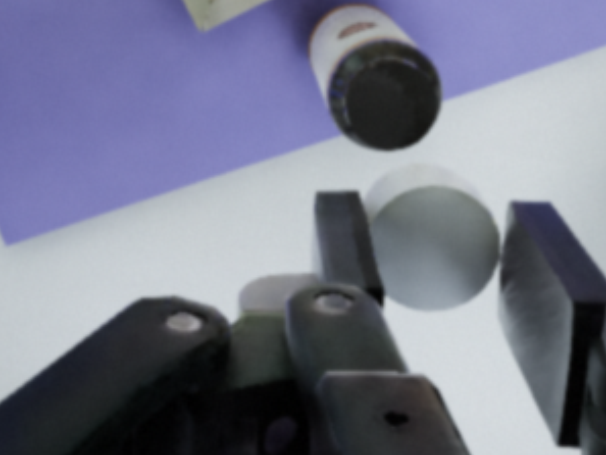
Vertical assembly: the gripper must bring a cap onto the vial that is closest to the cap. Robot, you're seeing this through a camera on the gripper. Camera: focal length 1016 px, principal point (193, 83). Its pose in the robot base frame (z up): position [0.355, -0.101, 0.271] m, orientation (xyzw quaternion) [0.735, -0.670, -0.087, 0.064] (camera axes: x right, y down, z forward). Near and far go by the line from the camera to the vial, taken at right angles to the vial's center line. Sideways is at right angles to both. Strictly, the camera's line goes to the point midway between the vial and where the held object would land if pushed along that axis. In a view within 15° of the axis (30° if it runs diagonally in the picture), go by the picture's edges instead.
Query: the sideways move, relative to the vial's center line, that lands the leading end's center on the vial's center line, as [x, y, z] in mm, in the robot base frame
[11.5, 1.0, 0.0]

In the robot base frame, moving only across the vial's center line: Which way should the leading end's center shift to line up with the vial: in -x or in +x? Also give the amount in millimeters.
+x, 11.5 mm

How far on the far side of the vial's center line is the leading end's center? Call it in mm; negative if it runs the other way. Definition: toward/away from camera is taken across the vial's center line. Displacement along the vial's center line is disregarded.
9.9

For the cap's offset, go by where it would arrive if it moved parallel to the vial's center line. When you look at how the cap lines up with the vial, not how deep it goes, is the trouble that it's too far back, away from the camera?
Yes

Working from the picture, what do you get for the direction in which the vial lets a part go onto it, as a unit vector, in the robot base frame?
[0.00, 0.00, -1.00]

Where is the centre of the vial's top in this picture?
(392, 106)

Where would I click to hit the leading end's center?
(419, 221)

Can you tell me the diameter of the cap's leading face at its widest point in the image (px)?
124 px

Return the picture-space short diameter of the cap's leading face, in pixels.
115 px

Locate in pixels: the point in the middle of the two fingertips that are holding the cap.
(421, 249)

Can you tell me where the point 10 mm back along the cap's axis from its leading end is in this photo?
(429, 242)

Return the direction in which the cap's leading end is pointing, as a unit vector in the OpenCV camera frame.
[0.07, -0.20, 0.98]

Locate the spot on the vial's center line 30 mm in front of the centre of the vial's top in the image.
(417, 147)

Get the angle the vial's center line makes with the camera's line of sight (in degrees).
16°

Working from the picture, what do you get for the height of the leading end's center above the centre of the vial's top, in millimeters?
35.0 mm

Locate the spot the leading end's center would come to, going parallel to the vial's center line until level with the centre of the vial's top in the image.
(389, 161)

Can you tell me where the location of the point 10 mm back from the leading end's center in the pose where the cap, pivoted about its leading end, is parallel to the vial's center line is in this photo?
(430, 242)
